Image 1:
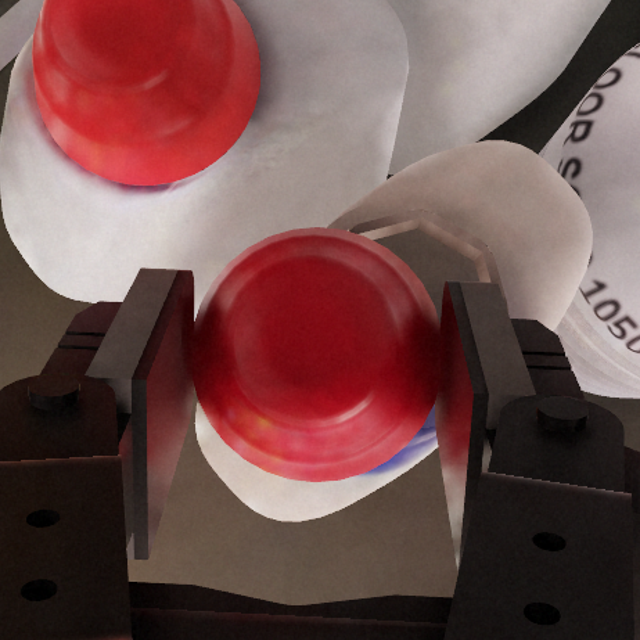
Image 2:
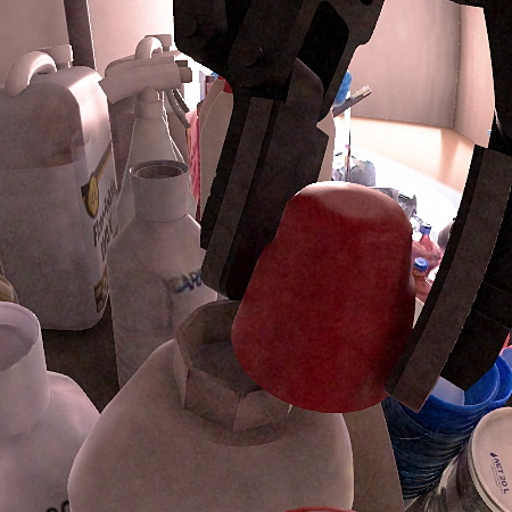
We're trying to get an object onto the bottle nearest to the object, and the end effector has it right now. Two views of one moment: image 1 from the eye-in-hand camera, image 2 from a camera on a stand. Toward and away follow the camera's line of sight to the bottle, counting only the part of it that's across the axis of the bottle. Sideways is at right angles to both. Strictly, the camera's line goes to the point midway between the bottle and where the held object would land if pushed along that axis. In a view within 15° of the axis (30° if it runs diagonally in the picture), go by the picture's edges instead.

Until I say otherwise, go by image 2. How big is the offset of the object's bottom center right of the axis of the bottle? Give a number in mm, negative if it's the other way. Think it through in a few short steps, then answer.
Bottom at (320, 342), bottle at (245, 338)
Gap along the axis ≈ 2.9 mm
Pushed straight on, it lands at (317, 353)
Its miss has a component of 73.2 px right
Scale that way ≈ 4.99 px/mm
Offset = 73.2 / 4.99 = 14.7 mm
Answer: 14.7
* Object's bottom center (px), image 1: (316, 353)
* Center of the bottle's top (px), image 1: (409, 307)
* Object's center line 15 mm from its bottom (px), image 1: (312, 347)
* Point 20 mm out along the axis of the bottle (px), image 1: (418, 295)
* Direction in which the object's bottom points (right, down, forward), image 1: [0.04, 0.14, 0.99]
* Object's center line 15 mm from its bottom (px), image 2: (338, 275)
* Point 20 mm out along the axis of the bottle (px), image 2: (256, 249)
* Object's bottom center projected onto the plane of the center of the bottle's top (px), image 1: (317, 353)
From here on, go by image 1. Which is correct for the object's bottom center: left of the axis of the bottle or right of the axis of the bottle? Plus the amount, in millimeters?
13.1 mm left
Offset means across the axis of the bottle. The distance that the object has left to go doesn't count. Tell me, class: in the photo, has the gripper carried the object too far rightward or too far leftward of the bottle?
It has carried it too far leftward.
